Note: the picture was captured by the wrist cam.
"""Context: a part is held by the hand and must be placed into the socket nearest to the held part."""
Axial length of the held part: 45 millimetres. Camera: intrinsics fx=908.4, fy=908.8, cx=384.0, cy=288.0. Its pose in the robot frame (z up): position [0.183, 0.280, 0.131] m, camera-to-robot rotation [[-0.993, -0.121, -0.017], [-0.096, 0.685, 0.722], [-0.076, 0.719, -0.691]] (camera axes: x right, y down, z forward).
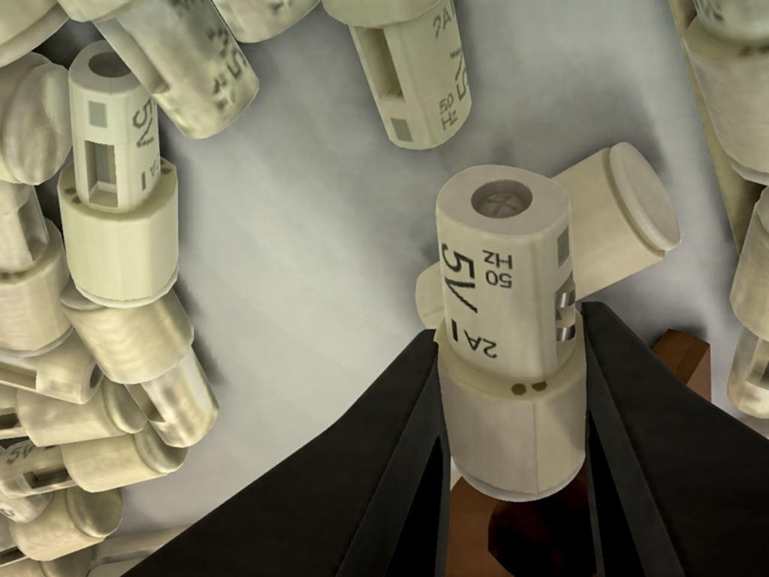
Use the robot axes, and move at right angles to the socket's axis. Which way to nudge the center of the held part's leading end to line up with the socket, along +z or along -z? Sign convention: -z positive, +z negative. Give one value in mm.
6.2

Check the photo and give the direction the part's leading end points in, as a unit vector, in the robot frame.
[-0.24, 0.97, 0.03]

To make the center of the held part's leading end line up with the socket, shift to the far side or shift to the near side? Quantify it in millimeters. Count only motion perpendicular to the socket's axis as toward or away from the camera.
far side, 6.1 mm

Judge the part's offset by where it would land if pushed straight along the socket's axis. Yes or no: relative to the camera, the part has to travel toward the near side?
No

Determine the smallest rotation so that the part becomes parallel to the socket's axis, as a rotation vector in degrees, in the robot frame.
[-2, -1, 7]

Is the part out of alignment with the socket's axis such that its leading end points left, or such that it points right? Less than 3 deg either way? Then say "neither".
left

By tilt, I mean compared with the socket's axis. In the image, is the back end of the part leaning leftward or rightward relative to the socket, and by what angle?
Rightward, 7°

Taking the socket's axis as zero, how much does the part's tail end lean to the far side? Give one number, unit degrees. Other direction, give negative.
1

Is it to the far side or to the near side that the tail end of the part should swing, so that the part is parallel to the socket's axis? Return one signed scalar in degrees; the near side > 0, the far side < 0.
1

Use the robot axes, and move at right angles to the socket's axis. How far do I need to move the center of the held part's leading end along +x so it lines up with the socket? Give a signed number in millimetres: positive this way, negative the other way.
-0.1

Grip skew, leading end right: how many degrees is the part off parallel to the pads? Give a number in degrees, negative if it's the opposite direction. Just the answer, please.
0

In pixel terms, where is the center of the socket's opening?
(549, 531)

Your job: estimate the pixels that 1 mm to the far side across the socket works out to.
5.3

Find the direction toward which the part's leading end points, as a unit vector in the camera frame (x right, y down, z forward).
[0.14, 0.72, 0.68]

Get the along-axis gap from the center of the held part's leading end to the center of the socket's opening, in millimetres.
35.0 mm

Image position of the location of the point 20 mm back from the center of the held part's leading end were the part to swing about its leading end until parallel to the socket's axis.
(493, 358)

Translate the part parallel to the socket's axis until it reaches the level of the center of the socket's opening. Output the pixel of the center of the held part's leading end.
(551, 564)

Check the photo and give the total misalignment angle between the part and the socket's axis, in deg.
7 deg
